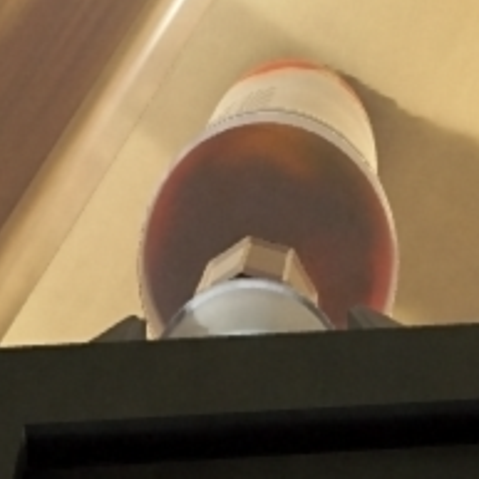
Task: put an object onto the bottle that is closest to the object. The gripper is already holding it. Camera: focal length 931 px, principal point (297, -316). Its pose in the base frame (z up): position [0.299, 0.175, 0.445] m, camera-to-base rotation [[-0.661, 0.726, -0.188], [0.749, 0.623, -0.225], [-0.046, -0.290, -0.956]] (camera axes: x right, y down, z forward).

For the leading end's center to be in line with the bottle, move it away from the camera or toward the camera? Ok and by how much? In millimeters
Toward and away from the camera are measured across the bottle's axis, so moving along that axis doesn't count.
Away, 7.4 mm

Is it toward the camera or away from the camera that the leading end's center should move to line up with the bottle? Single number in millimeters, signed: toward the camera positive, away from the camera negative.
-7.4

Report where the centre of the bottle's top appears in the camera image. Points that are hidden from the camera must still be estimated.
(247, 339)

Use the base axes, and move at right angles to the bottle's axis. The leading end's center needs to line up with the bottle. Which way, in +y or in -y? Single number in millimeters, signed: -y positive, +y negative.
-1.2

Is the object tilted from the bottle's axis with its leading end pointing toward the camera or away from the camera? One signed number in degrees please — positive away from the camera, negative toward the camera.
3

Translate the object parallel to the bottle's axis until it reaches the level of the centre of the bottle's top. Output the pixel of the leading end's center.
(269, 300)

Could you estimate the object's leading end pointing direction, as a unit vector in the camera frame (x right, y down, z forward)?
[-0.05, 0.32, 0.95]

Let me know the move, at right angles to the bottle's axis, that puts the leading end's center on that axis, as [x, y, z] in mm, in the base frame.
[7.7, 1.2, 0.0]

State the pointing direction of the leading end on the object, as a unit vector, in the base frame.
[0.09, -0.05, -0.99]

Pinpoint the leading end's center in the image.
(248, 397)

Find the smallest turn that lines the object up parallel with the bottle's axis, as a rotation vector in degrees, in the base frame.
[3, 5, 0]

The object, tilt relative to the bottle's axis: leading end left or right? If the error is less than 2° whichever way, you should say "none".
Left

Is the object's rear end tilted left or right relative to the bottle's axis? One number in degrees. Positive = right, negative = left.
5

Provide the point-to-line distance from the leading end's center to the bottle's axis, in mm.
7.8 mm
